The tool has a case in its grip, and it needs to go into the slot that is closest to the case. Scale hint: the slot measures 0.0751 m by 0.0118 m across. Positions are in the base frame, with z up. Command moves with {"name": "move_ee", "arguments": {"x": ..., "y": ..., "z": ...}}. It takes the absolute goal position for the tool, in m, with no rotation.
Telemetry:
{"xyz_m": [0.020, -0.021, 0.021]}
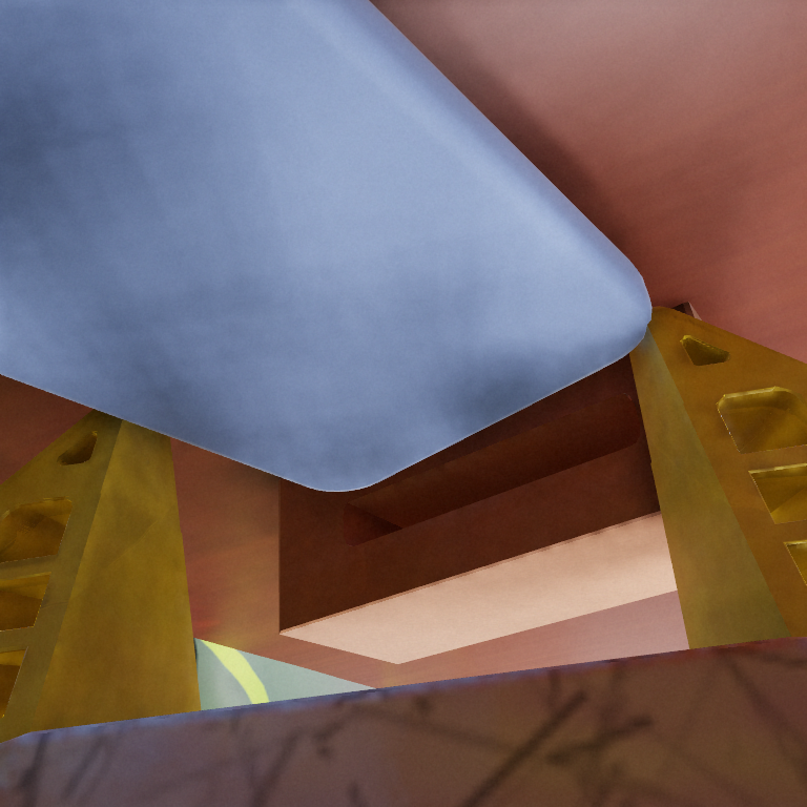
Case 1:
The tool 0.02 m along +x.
{"name": "move_ee", "arguments": {"x": 0.040, "y": -0.021, "z": 0.021}}
